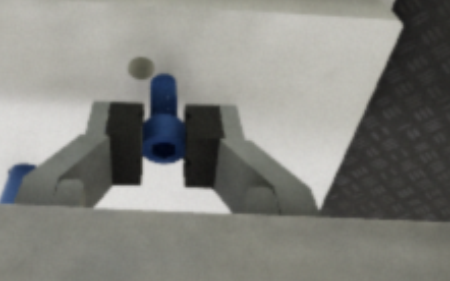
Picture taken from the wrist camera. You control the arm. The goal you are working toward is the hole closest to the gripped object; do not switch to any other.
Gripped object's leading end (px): (163, 82)
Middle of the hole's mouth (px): (141, 68)
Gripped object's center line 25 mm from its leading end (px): (163, 142)
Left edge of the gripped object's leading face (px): (150, 81)
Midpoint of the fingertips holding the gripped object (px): (163, 118)
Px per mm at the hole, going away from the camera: 2.5
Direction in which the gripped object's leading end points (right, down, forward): [0.05, -0.65, 0.76]
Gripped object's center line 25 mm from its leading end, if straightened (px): (162, 137)
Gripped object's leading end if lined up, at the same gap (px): (140, 77)
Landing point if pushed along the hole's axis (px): (163, 73)
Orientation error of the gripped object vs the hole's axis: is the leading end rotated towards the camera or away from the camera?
Towards
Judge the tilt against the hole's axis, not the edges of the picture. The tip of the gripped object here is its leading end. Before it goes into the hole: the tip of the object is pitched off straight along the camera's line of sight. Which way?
Toward the lens
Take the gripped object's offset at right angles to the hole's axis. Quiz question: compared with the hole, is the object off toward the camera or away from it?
Away from it
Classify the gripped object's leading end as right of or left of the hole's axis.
Right
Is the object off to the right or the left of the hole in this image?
The right
